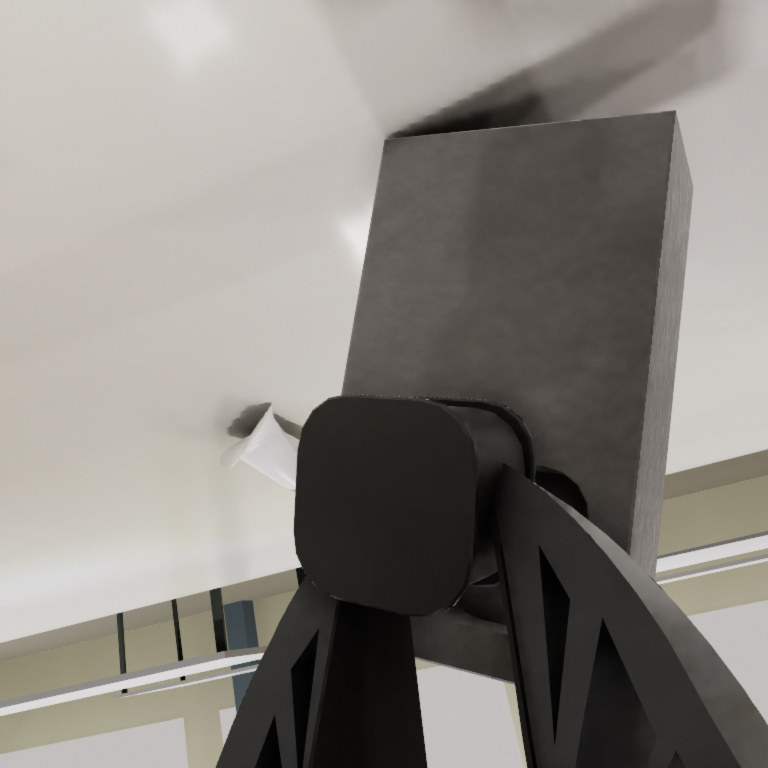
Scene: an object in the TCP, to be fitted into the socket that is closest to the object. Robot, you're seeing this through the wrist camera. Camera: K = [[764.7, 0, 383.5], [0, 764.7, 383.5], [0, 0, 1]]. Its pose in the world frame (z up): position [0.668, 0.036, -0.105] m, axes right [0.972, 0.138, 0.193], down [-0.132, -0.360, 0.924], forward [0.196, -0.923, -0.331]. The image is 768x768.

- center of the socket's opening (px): x=500, y=544
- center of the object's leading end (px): x=452, y=487
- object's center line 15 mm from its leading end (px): x=401, y=497
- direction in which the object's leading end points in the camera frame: [0.53, 0.03, 0.85]

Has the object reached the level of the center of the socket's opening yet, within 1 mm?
no
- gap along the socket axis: 28.4 mm
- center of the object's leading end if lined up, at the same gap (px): x=440, y=538
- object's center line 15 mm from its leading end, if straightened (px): x=410, y=476
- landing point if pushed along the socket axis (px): x=510, y=503

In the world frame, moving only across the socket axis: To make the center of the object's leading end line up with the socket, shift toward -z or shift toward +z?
+z

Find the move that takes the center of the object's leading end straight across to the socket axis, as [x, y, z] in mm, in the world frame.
[-3.0, -2.1, 6.8]

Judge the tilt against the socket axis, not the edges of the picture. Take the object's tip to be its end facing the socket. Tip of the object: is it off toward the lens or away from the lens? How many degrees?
Toward the lens, 4°

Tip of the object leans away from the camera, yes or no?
No

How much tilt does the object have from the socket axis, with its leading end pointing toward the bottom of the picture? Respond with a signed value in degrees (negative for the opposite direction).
-11

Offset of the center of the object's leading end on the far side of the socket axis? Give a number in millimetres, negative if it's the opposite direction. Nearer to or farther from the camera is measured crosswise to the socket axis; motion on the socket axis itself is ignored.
-0.5

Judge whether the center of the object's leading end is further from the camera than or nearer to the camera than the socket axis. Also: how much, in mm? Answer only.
nearer, 0.5 mm
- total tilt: 12°
